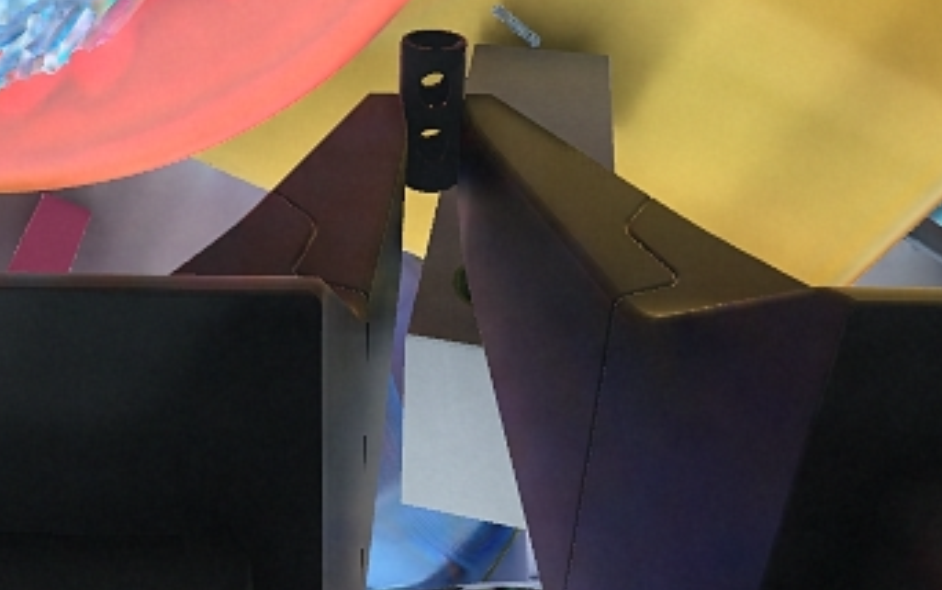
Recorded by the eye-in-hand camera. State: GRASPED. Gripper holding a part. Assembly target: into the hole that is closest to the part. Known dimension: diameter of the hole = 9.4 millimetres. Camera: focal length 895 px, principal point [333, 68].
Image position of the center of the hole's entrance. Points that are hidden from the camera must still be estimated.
[491, 284]
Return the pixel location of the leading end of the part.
[427, 179]
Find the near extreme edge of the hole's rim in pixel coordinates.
[490, 308]
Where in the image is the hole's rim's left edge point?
[457, 281]
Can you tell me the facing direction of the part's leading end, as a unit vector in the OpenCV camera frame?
[0.00, 0.93, 0.36]
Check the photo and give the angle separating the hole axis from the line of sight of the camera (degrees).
48°
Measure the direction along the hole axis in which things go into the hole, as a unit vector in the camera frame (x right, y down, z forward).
[0.02, 0.87, 0.49]
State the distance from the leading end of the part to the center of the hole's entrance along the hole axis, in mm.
20.3 mm
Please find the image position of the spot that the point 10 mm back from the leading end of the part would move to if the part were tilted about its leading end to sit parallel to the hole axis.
[430, 111]
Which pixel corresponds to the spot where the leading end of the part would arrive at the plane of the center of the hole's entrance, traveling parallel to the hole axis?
[423, 301]
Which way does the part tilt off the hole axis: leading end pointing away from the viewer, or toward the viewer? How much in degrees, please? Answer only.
toward, 9°
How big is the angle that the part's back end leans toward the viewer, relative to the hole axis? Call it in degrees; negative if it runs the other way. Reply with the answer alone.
-9
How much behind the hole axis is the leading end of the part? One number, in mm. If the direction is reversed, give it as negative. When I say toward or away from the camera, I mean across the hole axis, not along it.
-4.6
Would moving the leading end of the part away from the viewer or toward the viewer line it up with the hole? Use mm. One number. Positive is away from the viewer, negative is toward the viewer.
4.6
